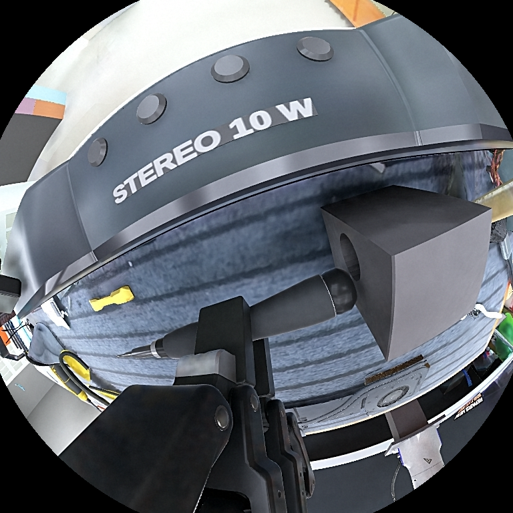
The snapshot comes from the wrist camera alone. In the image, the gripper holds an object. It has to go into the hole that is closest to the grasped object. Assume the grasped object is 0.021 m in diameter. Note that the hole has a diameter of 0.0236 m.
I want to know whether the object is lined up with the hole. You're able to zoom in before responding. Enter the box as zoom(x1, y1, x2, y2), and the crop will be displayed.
zoom(250, 190, 460, 400)
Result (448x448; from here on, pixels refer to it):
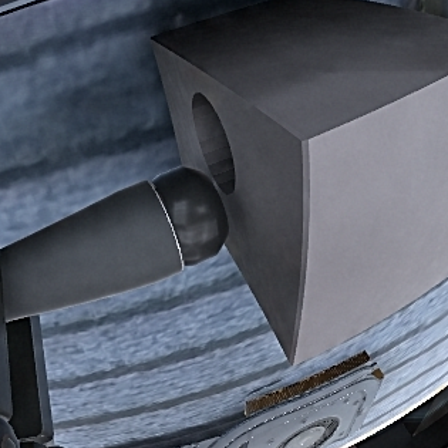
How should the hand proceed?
Swing the object's tail end 4° toward the top of the picture and 3° away from the viewer, pivoting on its leading end. Shift the object 12.1 mm toward the top of the picture and 1.2 mm away from the viewer. Then slide it straight in.
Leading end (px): (218, 201)
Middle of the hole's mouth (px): (212, 144)
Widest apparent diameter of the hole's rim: 109 px
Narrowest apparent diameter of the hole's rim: 28 px
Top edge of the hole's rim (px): (194, 93)
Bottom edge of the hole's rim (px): (229, 195)
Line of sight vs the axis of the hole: 75°
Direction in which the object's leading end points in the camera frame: [0.92, -0.38, -0.12]
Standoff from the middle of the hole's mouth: 3.2 mm
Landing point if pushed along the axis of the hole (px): (231, 196)
